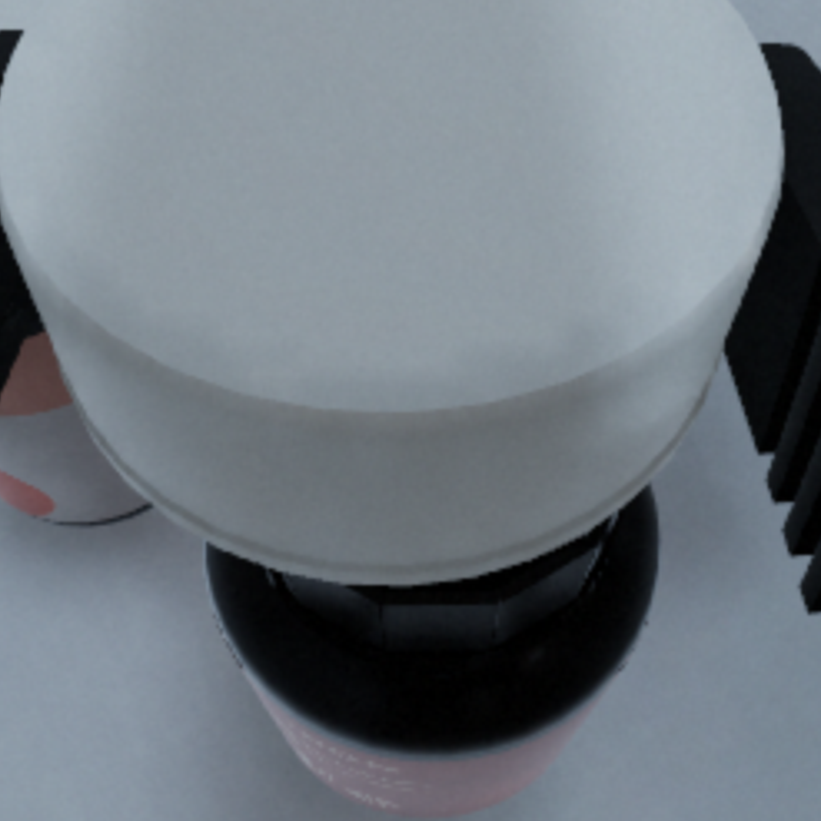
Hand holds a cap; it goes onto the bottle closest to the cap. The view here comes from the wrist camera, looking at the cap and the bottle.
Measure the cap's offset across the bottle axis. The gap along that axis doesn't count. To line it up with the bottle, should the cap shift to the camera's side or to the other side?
the other side
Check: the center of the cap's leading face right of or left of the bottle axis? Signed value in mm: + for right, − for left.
-4.1
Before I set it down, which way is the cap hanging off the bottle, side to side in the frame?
Left
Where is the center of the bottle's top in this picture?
(436, 414)
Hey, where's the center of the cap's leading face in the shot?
(388, 262)
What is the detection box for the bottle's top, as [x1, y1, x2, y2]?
[232, 255, 639, 605]
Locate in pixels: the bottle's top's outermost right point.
(639, 410)
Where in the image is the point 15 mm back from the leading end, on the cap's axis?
(387, 108)
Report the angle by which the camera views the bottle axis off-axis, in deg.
29°
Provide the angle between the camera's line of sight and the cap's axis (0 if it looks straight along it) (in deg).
38°
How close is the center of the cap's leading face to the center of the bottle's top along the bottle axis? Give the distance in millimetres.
33.5 mm
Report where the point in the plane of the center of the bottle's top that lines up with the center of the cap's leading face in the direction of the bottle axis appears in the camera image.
(395, 469)
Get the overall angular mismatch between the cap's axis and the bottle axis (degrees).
1°
